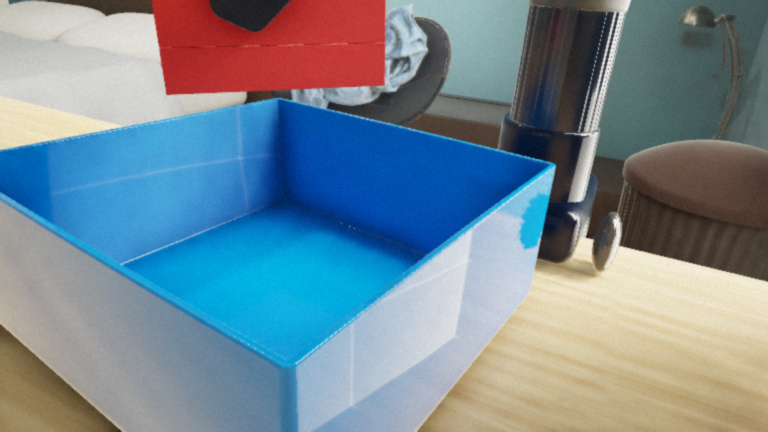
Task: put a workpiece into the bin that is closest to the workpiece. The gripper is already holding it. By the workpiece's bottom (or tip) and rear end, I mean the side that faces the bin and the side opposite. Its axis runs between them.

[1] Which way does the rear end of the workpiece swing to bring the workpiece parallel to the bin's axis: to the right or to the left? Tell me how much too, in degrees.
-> Right, 3°
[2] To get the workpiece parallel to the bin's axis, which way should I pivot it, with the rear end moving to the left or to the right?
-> Right
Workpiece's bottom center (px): (277, 83)
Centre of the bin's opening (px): (280, 162)
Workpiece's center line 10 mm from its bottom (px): (274, 38)
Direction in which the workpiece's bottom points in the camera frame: [-0.01, 0.91, 0.42]
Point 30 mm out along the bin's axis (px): (278, 37)
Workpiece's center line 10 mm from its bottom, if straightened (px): (277, 38)
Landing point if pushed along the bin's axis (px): (278, 163)
